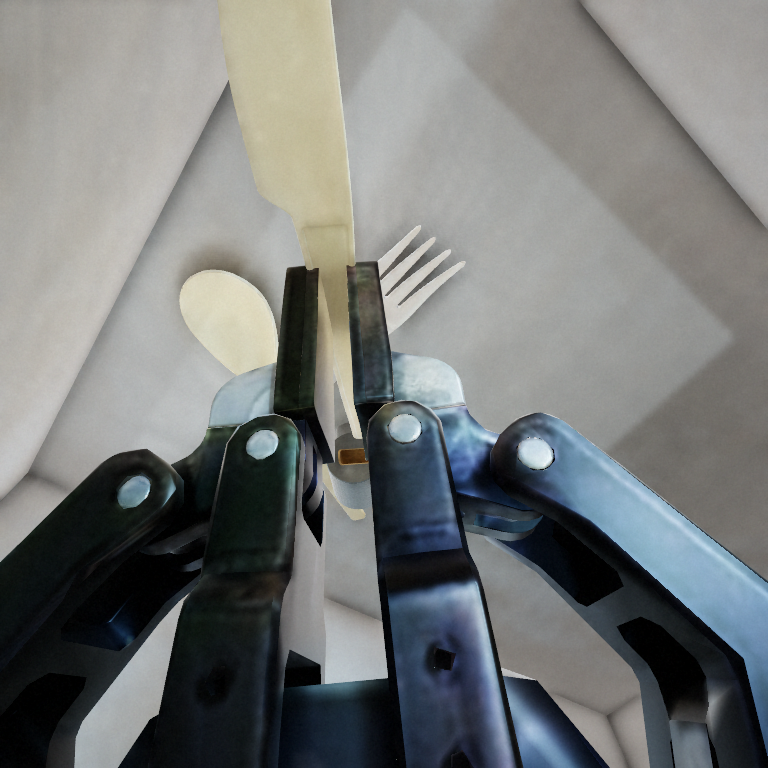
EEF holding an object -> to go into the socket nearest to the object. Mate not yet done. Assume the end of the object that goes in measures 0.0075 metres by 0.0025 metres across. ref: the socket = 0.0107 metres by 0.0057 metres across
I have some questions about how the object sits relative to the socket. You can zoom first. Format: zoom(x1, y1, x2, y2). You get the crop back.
zoom(310, 410, 410, 510)
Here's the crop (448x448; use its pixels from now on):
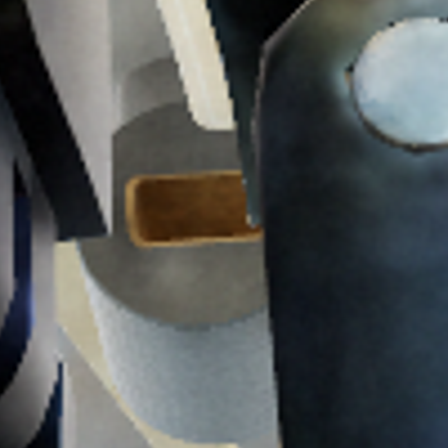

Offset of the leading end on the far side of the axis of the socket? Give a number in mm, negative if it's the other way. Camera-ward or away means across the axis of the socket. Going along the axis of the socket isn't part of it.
0

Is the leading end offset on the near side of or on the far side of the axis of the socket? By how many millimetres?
0 mm

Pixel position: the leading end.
(238, 115)

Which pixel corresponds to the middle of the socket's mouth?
(199, 207)

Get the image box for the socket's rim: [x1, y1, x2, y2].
[133, 172, 265, 243]

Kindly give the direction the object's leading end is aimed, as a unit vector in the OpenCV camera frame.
[0.05, 0.57, 0.82]

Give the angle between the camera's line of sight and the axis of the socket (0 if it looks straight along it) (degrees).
27 deg

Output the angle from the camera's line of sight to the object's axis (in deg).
29 deg

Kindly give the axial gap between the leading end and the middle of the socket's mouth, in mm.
14 mm

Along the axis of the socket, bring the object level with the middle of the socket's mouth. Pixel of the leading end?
(247, 200)
